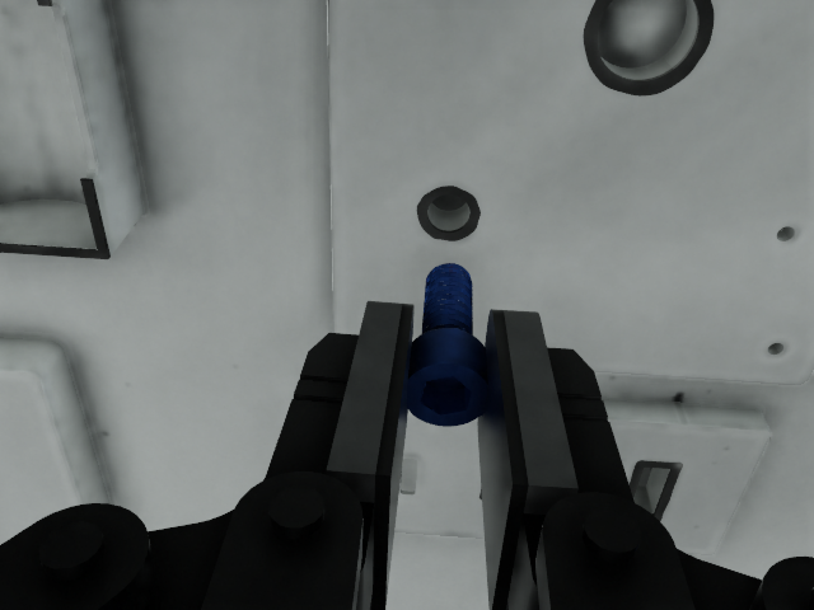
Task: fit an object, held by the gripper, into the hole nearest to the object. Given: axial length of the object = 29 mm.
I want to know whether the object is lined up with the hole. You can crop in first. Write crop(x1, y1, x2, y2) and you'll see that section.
crop(320, 170, 590, 440)
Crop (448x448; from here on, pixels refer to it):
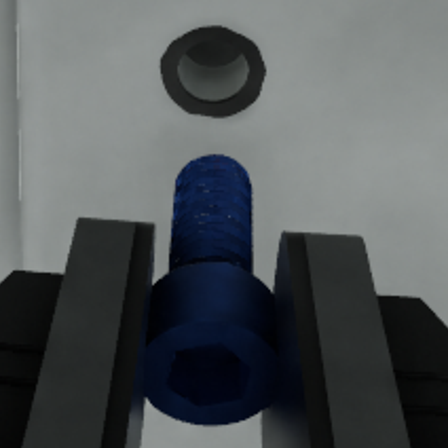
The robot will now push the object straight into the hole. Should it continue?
Yes. It's lined up and straight, so guide it straight in.
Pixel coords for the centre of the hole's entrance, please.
[213, 72]
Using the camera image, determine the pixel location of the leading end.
[213, 186]
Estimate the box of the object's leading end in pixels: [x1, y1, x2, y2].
[175, 154, 252, 217]
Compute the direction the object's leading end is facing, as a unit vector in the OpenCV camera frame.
[0.06, -0.60, 0.80]
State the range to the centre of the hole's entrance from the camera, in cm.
14.7 cm
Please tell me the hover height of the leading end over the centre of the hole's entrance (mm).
26
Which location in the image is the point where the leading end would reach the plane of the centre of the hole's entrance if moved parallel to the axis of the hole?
[215, 71]
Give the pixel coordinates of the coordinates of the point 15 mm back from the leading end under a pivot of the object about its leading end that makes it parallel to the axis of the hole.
[212, 272]
